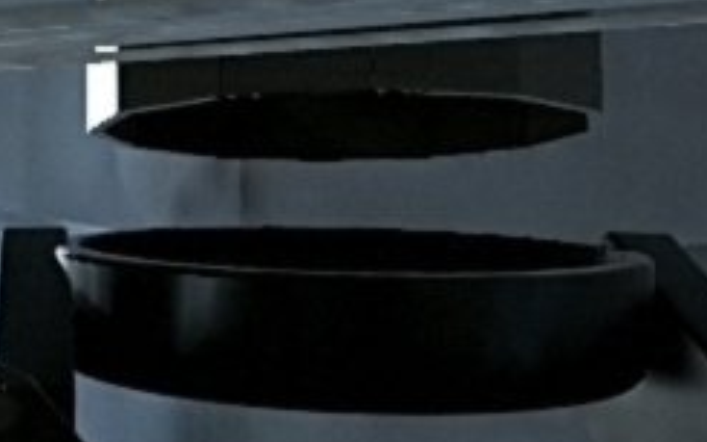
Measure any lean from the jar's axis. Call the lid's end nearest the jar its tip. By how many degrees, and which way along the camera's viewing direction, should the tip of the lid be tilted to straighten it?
8° away from the camera

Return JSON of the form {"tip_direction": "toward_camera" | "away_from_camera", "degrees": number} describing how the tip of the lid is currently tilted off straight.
{"tip_direction": "toward_camera", "degrees": 8}
